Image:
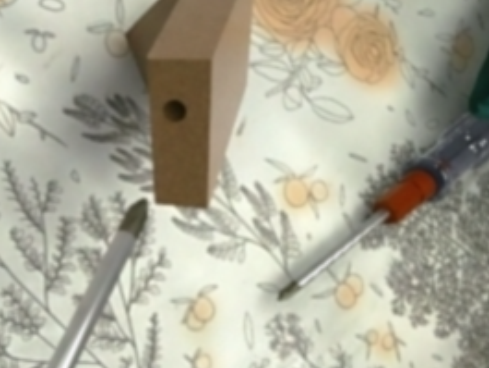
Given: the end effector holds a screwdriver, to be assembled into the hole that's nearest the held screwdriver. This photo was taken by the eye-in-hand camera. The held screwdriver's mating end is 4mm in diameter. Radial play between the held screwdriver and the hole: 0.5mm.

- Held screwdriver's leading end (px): (145, 199)
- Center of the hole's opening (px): (174, 111)
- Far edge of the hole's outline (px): (170, 121)
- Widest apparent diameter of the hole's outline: 24 px
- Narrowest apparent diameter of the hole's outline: 22 px
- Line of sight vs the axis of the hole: 31.5 degrees
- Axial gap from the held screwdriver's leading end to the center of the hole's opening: 29.2 mm
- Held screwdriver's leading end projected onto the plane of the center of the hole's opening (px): (181, 114)
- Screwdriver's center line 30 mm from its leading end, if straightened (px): (92, 323)
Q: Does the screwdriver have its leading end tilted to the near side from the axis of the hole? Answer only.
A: Yes
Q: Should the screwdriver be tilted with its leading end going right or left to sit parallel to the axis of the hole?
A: Left
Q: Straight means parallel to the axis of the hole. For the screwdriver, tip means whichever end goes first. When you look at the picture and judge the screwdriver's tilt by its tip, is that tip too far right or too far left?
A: The tip is too far right.
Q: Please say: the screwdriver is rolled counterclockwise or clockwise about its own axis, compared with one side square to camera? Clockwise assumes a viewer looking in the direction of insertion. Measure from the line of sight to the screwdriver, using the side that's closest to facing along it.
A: Counterclockwise
